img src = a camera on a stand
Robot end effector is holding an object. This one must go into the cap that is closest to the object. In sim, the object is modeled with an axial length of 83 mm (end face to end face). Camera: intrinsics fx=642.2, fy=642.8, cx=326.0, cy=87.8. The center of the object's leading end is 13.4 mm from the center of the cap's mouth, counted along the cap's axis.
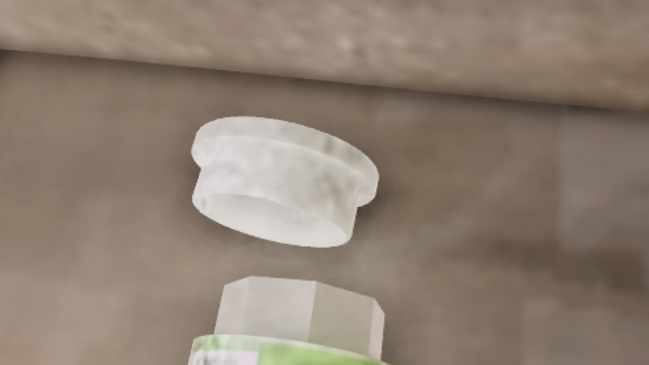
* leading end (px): (305, 299)
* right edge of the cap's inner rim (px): (347, 238)
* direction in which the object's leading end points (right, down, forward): [0.14, -0.85, 0.50]
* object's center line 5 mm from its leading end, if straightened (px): (297, 334)
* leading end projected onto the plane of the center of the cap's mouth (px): (323, 211)
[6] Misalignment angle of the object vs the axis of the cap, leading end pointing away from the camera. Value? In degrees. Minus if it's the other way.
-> 4
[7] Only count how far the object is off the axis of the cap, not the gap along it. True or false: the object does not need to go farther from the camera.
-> False
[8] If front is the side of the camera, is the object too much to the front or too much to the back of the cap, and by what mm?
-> Too much to the front, 13.6 mm.
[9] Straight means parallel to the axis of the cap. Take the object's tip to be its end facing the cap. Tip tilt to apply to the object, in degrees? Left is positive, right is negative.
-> -3°
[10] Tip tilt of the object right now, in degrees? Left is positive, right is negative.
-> +3°
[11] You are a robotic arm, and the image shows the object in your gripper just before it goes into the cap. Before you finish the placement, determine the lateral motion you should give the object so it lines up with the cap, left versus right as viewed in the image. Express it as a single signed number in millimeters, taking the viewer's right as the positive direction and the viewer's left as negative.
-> -8.1 mm
